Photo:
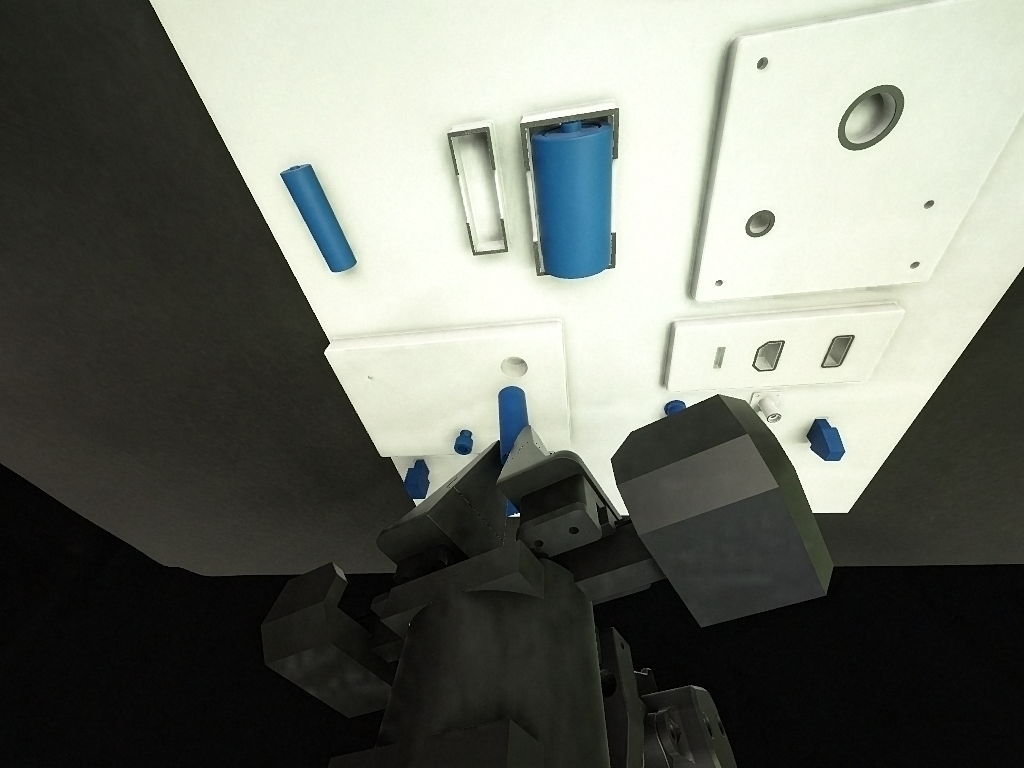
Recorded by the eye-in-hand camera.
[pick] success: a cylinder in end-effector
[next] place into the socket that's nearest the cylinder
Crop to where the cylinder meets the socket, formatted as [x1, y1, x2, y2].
[440, 320, 560, 440]
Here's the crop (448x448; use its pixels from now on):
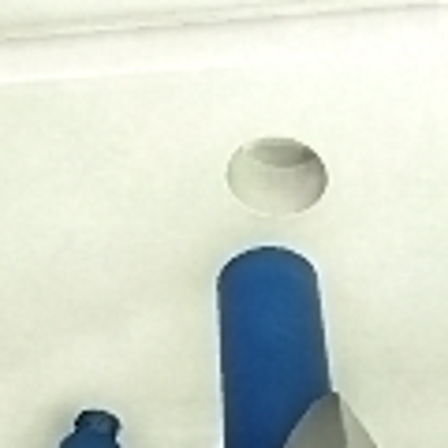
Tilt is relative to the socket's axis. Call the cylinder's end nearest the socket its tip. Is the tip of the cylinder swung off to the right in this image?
No.
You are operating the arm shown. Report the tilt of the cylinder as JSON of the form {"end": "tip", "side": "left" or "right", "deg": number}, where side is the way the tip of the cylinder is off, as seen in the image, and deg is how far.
{"end": "tip", "side": "left", "deg": 7.4}
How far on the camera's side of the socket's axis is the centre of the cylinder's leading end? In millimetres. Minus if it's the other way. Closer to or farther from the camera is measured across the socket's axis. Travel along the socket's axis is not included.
-4.7
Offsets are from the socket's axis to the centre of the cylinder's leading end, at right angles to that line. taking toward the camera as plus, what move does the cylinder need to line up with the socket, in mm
+4.7 mm
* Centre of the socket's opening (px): x=276, y=178
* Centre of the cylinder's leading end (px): x=267, y=283
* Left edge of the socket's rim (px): x=226, y=172
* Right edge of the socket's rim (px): x=326, y=183
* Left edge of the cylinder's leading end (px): x=216, y=281
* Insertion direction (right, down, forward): [0.07, -0.65, 0.75]
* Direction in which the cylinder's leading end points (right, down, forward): [-0.06, -0.64, 0.76]
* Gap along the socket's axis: 20.8 mm
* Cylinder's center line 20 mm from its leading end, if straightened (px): x=257, y=374
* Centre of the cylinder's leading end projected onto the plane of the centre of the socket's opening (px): x=276, y=199
